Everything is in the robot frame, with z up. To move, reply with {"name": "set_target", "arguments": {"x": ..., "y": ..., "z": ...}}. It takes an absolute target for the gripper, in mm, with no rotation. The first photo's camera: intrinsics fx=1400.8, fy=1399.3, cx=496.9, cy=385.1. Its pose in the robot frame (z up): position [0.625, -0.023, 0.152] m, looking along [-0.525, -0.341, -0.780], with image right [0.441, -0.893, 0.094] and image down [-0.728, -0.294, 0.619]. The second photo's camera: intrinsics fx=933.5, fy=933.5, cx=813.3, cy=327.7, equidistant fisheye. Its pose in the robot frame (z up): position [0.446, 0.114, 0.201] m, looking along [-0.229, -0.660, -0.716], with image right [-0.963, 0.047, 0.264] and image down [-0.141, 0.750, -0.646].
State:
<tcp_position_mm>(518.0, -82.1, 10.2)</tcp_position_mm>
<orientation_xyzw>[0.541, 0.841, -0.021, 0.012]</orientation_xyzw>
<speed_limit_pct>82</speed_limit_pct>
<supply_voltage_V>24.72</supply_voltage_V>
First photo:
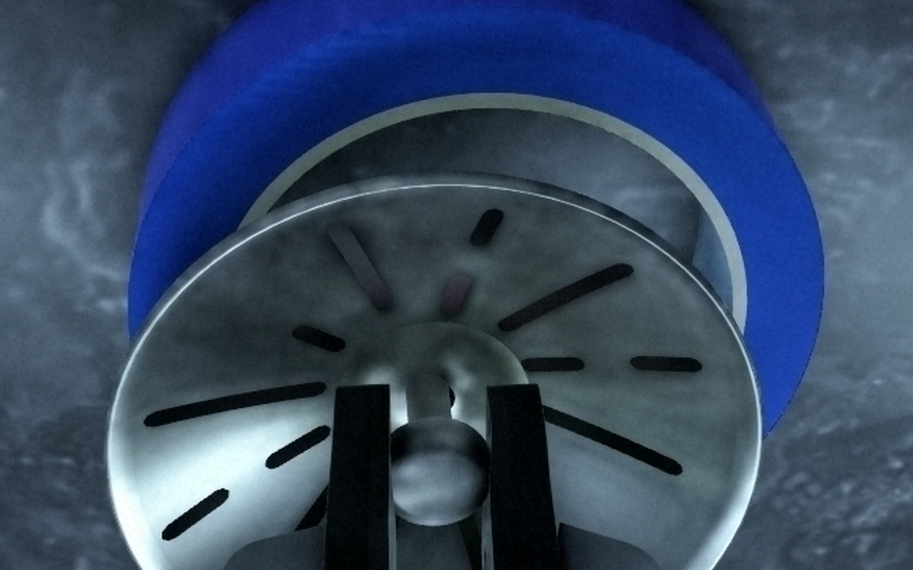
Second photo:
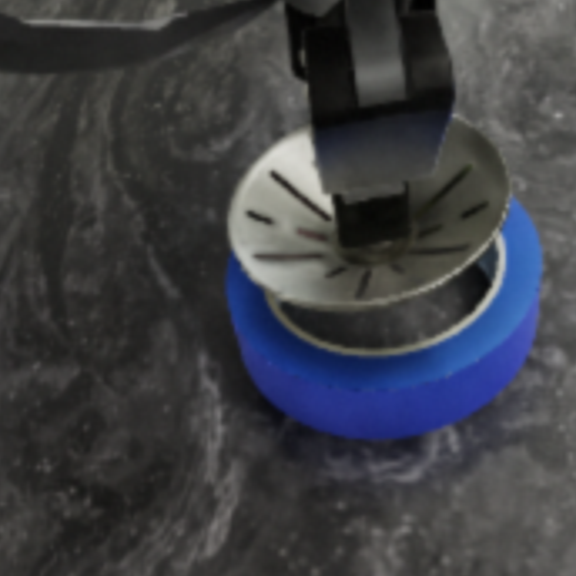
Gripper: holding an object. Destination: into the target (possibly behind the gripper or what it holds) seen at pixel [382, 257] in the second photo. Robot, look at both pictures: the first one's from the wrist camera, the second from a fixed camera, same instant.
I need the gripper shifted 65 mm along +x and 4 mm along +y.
{"name": "set_target", "arguments": {"x": 583.0, "y": -78.1, "z": 10.2}}
